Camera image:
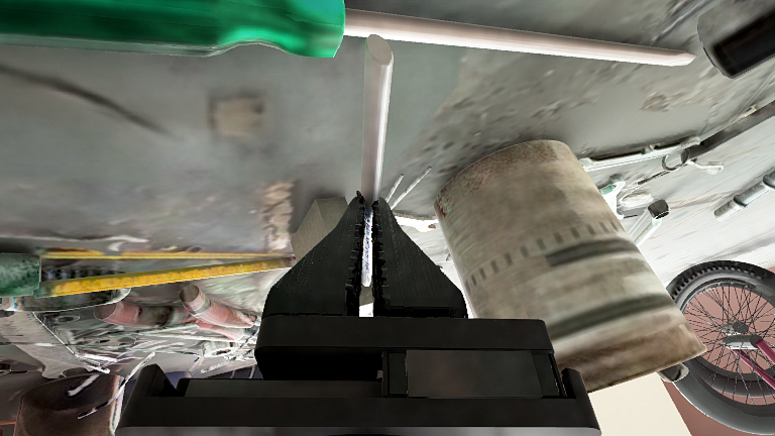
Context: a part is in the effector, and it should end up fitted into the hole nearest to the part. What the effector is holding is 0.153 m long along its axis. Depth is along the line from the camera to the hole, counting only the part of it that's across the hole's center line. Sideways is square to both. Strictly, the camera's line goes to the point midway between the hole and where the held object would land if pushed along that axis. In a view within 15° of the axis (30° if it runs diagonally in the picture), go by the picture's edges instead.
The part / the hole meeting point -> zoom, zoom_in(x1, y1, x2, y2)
zoom_in(300, 220, 420, 340)
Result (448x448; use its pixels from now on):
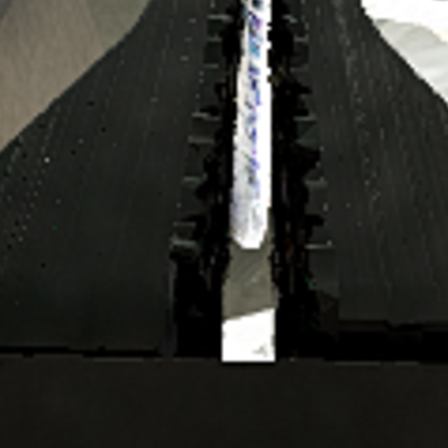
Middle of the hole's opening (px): (232, 230)
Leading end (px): (241, 211)
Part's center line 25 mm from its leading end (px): (246, 142)
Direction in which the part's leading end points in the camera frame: [-0.07, 0.51, 0.86]
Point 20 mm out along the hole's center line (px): (284, 179)
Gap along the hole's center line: 8 mm
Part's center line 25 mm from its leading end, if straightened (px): (310, 141)
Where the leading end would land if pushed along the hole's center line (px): (221, 231)
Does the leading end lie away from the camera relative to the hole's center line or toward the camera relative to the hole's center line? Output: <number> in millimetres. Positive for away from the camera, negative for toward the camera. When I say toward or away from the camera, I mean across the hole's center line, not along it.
-1
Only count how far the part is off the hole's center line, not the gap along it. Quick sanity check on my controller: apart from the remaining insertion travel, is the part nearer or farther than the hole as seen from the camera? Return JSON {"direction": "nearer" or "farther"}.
{"direction": "nearer"}
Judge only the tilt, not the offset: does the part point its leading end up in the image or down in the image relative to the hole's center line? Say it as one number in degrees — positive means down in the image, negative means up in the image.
14.8
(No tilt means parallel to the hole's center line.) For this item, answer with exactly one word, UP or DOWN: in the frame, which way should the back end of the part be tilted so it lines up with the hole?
DOWN
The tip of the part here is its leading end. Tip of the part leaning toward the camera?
No
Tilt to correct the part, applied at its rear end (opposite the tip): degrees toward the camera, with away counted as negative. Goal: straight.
-16.4°
